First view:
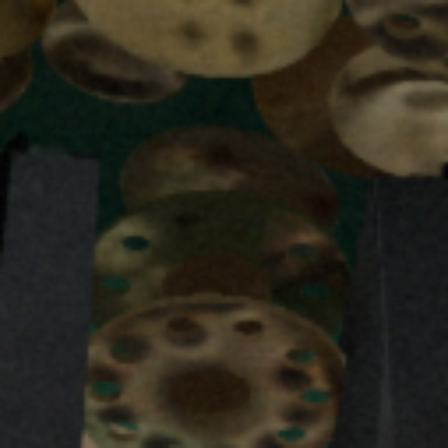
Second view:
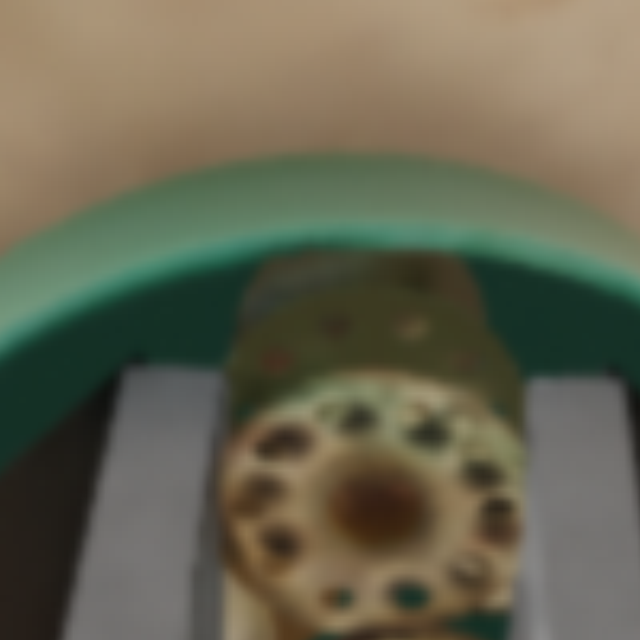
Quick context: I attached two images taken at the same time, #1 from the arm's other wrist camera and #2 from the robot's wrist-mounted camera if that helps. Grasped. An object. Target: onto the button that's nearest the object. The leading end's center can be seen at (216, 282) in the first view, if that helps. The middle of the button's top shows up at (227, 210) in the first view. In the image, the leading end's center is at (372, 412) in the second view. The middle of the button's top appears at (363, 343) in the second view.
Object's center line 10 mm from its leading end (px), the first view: (215, 382)
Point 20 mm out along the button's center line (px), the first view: (180, 433)
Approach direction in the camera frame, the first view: [0.16, -0.77, 0.61]
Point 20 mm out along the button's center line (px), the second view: (406, 459)
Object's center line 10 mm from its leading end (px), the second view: (368, 504)
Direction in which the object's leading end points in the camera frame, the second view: [-0.08, -0.44, 0.89]
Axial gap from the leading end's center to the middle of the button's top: 7.9 mm
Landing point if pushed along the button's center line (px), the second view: (357, 369)
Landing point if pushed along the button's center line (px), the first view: (233, 198)
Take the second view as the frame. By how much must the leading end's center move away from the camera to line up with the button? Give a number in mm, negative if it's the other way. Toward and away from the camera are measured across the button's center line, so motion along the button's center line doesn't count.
-1.6
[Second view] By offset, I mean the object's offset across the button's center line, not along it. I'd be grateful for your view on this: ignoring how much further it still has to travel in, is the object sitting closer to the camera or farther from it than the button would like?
farther
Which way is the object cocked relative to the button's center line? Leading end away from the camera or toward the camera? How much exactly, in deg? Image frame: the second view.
9.1 degrees toward
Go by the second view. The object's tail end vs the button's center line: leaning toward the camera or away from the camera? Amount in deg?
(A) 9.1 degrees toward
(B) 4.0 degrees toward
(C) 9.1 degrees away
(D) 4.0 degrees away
C
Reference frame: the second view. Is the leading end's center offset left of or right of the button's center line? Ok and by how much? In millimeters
1.0 mm left
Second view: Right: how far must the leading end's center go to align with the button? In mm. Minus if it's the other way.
1.0
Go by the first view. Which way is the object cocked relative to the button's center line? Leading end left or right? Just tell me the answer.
Left
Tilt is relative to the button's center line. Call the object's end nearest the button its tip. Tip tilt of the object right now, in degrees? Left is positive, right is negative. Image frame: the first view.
+8.4°
